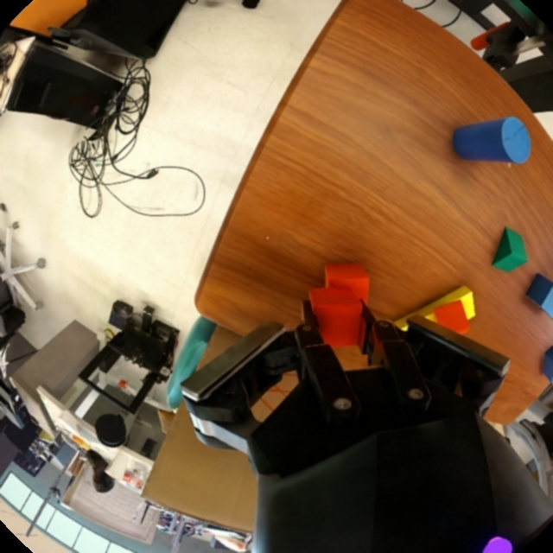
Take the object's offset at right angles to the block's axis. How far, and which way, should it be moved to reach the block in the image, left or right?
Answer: 14 mm right
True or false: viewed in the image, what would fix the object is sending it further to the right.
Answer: True
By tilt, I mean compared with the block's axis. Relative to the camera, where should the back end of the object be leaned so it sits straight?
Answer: Away from the camera
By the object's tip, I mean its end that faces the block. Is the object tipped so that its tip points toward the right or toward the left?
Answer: Its tip points toward the left.
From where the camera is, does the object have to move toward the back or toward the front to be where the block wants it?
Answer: front
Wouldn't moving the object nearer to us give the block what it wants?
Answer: Yes
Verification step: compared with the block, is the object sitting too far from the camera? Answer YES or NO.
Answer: YES
